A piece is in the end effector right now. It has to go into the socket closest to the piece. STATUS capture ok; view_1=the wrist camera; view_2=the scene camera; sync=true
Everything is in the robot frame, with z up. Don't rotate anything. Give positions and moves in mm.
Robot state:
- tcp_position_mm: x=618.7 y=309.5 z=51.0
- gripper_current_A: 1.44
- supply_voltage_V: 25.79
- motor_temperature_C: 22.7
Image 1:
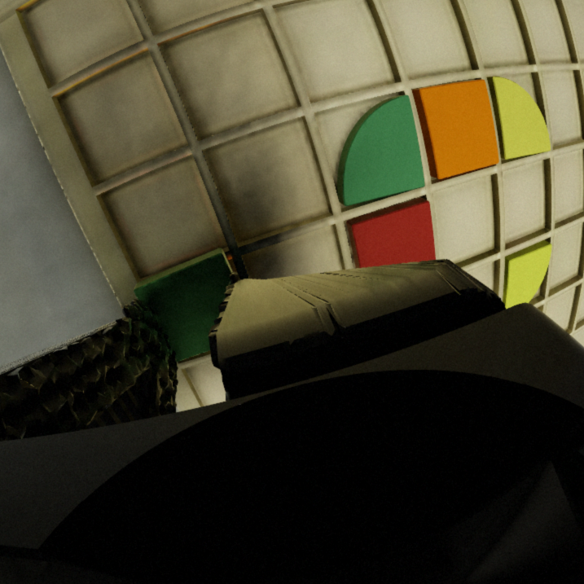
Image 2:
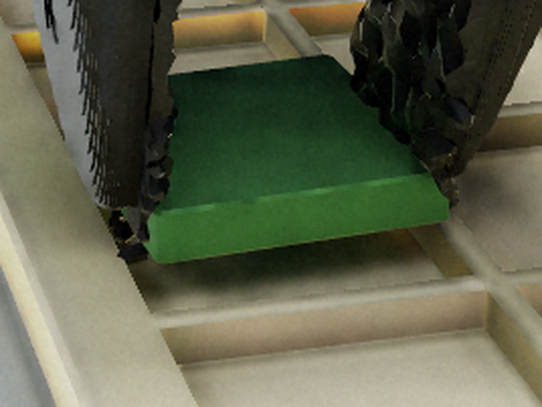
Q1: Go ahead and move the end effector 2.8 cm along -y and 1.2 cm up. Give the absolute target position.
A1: x=618.7 y=281.5 z=63.0
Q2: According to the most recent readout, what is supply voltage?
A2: 25.79 V
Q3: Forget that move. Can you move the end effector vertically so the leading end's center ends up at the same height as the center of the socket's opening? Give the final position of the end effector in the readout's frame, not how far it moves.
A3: x=618.7 y=309.5 z=49.6
